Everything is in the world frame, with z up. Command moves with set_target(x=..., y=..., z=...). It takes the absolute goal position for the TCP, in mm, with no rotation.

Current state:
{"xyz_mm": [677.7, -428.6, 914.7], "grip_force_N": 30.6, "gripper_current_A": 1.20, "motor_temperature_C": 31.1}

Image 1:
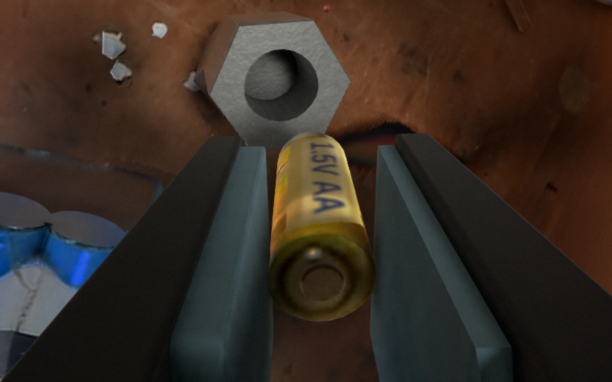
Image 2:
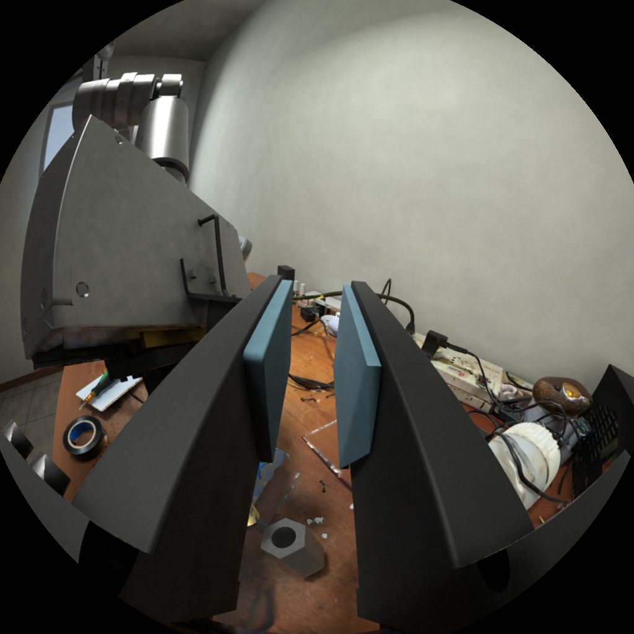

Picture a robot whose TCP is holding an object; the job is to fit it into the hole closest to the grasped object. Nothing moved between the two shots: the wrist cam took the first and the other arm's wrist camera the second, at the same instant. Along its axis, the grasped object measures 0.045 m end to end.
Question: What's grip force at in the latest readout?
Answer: 30.6 N
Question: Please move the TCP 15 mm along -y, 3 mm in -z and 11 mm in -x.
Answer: set_target(x=666.7, y=-443.6, z=911.7)
